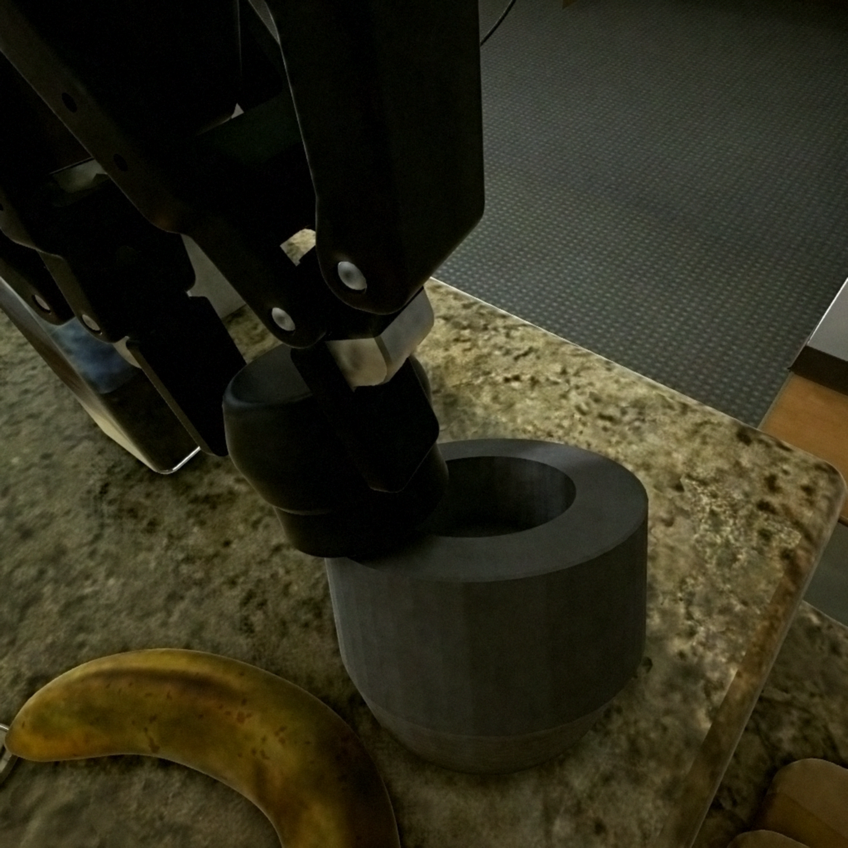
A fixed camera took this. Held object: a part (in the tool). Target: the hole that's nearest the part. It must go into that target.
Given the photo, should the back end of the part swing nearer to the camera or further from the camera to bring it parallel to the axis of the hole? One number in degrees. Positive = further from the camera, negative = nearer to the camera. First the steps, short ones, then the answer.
Leading end at (365, 494)
10 mm back along its center line: (353, 466)
If it were straight, that would be at (360, 461)
The difference has a component of 2.9 px nearer to the camera
At about 1.36 px/mm, that's 2.9 / 1.36 = 2.1 mm
Its back end leans asin(2.1 / 10) = 12° that way, so its leading end points further from the camera
=> +12
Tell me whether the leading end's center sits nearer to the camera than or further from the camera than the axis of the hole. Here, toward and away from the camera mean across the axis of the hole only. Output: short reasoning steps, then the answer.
Leading end at (365, 494), hole at (478, 490)
Gap along the axis ≈ 7.6 mm
Pushed straight in, it lands at (368, 519)
Its miss has a component of 17.2 px nearer to the camera
Scale that way ≈ 1.48 px/mm
Offset = 17.2 / 1.48 = 11.6 mm
=> Nearer
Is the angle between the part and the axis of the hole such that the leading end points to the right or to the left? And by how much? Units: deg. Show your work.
Leading end at (365, 494)
10 mm back along its center line: (353, 466)
If it were straight, that would be at (360, 461)
The difference has a component of 7.4 px to the left
At about 3.72 px/mm, that's 7.4 / 3.72 = 2.0 mm
Its back end leans asin(2.0 / 10) = 12° that way, so its leading end points to the right
=> 12 deg right
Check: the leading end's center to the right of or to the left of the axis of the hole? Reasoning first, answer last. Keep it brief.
Leading end at (365, 494), hole at (478, 490)
Gap along the axis ≈ 7.6 mm
Pushed straight in, it lands at (368, 519)
Its miss has a component of 111.4 px to the left
Scale that way ≈ 3.46 px/mm
Offset = 111.4 / 3.46 = 32.2 mm
=> Left
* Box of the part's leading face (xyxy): [284, 443, 448, 558]
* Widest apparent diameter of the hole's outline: 193 px
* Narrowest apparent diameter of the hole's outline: 81 px
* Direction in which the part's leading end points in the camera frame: [0.28, 0.82, 0.49]
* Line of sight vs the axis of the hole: 66 deg
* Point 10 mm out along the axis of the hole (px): (475, 459)
